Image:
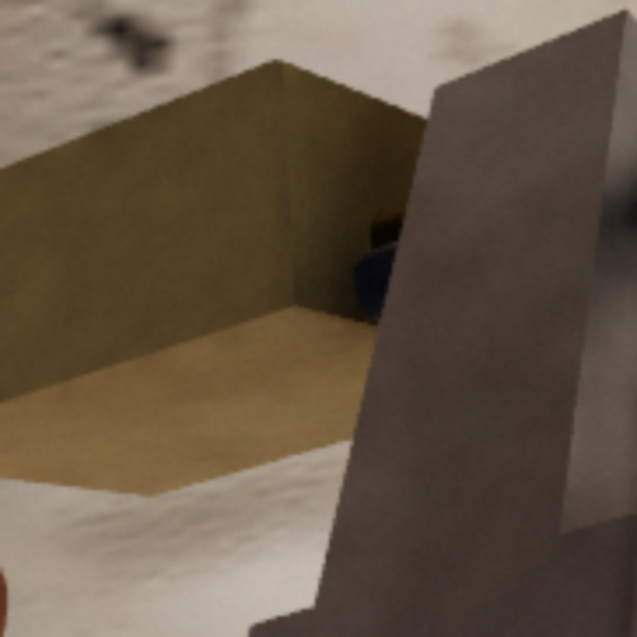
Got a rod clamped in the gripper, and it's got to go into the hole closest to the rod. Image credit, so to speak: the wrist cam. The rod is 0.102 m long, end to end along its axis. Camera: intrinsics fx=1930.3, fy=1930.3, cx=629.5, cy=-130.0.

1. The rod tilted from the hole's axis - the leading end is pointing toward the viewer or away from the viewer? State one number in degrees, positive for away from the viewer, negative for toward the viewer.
0

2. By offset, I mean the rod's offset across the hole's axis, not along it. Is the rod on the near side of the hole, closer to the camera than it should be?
Yes

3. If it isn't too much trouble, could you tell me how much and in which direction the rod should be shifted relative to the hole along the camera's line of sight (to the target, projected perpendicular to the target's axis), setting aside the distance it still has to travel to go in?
4.9 mm away from the camera

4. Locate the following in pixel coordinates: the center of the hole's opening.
(396, 247)

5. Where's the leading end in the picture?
(375, 287)

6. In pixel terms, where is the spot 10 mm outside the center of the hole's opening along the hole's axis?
(505, 211)

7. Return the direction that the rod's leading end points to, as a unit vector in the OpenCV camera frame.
[-0.84, 0.34, 0.42]

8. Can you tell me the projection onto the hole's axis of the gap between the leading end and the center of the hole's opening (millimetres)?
0.7 mm

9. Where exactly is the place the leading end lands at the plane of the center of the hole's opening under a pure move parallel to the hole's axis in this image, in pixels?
(367, 290)

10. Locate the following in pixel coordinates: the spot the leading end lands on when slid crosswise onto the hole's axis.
(403, 245)
